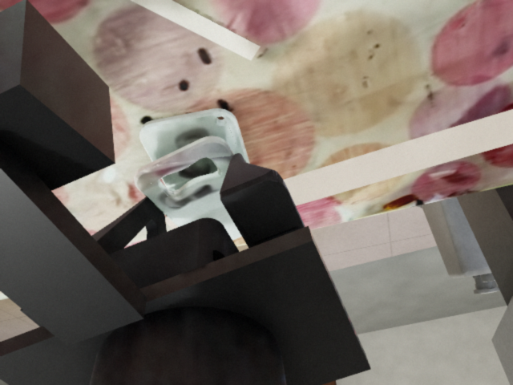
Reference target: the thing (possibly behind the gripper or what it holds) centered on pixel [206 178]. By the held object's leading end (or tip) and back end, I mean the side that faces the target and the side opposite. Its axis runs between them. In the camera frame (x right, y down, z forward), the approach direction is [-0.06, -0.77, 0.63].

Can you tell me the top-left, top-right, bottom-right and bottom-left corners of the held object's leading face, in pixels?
x=125, y=172, x=218, y=128, x=274, y=216, x=203, y=247

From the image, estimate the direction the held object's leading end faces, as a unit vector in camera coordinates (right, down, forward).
[-0.26, -0.74, 0.62]

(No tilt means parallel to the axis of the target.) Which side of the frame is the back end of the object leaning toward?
Right

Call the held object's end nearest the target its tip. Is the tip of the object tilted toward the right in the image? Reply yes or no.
no

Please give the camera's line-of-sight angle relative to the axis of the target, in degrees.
49

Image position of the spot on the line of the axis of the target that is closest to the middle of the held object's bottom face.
x=206, y=190

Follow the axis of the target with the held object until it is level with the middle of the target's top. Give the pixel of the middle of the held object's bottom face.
x=210, y=185

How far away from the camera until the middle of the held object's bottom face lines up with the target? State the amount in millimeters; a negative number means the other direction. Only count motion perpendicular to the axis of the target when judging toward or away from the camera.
-5.9

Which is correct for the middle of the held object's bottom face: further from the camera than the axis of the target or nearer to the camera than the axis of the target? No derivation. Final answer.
further

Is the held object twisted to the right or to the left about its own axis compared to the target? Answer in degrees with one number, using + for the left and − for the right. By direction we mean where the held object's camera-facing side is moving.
9

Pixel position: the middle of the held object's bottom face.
x=209, y=197

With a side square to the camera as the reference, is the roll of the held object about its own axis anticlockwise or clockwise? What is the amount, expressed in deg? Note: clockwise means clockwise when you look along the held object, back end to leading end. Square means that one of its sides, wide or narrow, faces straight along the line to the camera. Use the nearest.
17 deg anticlockwise

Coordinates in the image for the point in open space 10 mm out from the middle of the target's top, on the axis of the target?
x=206, y=192

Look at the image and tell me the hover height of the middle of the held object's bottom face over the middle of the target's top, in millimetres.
8.4

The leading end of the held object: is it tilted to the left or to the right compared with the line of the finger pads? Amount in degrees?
Unclear from this view: somewhere between 22 deg left and 8 deg right. I'd look again from closer, or from another side.
